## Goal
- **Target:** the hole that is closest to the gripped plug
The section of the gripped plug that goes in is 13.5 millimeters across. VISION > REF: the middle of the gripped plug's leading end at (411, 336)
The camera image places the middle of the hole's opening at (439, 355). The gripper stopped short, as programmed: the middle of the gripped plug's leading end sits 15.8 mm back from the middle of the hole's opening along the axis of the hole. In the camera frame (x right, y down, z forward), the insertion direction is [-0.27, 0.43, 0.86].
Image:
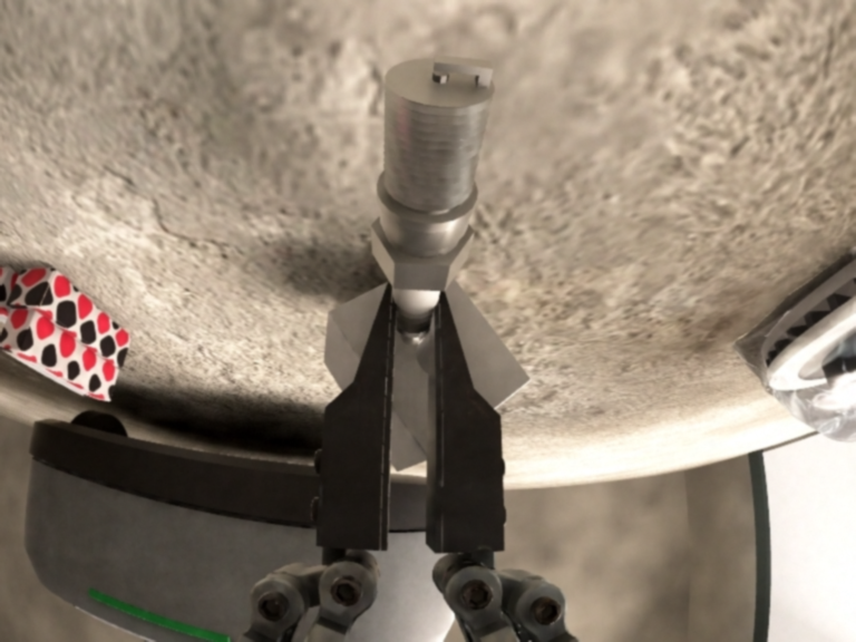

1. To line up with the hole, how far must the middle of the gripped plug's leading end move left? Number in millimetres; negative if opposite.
-13

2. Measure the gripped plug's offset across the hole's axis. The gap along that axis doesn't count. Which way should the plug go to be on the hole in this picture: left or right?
right

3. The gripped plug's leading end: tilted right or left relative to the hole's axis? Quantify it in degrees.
right, 11°

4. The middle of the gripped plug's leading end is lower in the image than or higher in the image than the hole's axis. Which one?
lower

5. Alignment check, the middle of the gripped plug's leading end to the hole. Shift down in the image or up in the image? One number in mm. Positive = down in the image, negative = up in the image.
-2

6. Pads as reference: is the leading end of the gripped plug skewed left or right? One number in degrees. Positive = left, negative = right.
-1

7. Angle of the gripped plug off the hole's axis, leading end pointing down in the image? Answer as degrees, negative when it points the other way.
+1

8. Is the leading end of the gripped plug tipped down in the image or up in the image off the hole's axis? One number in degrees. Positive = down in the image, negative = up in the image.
+1
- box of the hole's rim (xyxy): [415, 333, 461, 377]
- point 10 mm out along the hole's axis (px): (449, 343)
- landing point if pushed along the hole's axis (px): (399, 356)
